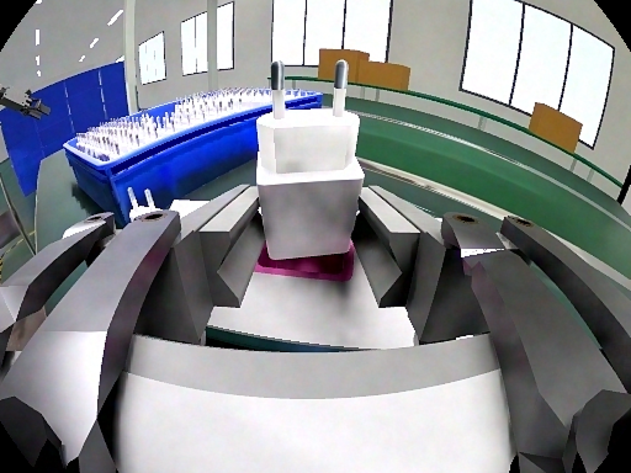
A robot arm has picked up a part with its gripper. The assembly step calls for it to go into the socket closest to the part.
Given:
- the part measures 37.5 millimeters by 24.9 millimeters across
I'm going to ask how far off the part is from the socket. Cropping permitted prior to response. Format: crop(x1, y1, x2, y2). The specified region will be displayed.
crop(100, 0, 440, 340)
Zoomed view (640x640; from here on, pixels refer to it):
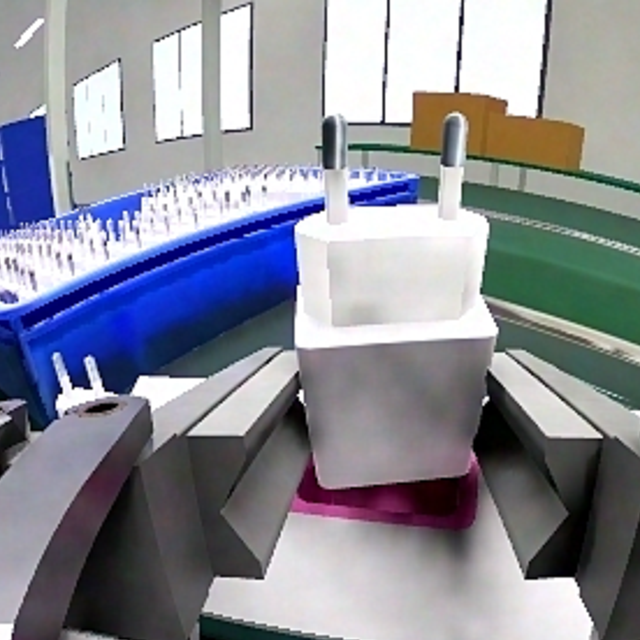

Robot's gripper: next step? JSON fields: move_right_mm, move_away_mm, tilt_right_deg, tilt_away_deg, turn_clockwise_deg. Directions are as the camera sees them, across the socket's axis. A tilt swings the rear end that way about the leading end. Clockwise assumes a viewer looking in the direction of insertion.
{"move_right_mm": -2.6, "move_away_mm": 0.1, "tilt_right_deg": -6, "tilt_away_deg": -7, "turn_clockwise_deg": 16}

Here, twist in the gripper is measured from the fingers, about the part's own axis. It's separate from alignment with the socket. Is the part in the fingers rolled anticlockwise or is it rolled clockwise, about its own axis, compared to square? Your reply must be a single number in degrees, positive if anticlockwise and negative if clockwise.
7.7

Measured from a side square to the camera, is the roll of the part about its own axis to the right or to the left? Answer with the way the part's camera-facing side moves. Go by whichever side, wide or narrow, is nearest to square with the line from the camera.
Right
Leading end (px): (389, 445)
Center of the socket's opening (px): (381, 459)
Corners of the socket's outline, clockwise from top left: (318, 409), (464, 420), (457, 517), (293, 500)
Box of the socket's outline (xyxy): [293, 409, 464, 517]
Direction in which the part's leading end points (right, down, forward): [-0.03, 0.65, 0.76]
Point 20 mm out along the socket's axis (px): (374, 415)
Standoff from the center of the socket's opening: 6 mm
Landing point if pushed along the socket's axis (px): (391, 458)
